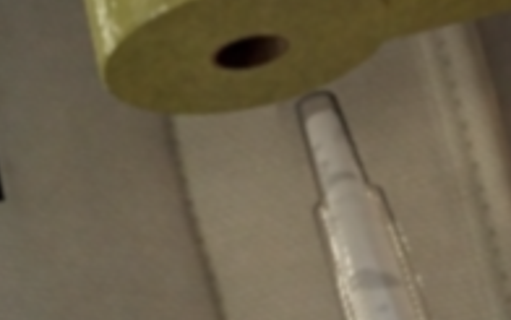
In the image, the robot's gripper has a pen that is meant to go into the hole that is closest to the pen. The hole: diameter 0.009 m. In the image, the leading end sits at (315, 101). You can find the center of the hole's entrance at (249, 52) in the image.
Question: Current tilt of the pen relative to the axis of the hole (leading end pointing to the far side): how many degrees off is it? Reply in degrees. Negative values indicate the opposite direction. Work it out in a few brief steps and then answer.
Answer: If it were straight, the pen would be seen about 68° from end-on
It's seen about 57° from end-on
Its back end leans 68 - 57 = 11° to the near side, so its leading end points to the far side
So: 11
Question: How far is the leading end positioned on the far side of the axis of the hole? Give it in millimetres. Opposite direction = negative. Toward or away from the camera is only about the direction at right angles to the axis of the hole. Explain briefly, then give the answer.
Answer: Leading end at (315, 101), hole at (249, 52)
Gap along the axis ≈ 6.0 mm
Pushed straight in, it lands at (304, 60)
Its miss has a component of 20.3 px to the far side
Scale that way ≈ 3.16 px/mm
Offset = 20.3 / 3.16 = 6.4 mm
So: 6.4
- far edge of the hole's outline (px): (253, 66)
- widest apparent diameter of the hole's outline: 71 px
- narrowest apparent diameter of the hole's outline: 29 px
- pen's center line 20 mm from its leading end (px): (357, 230)
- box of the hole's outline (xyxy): [215, 36, 284, 68]
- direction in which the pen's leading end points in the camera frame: [-0.27, -0.83, 0.49]
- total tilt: 12 degrees
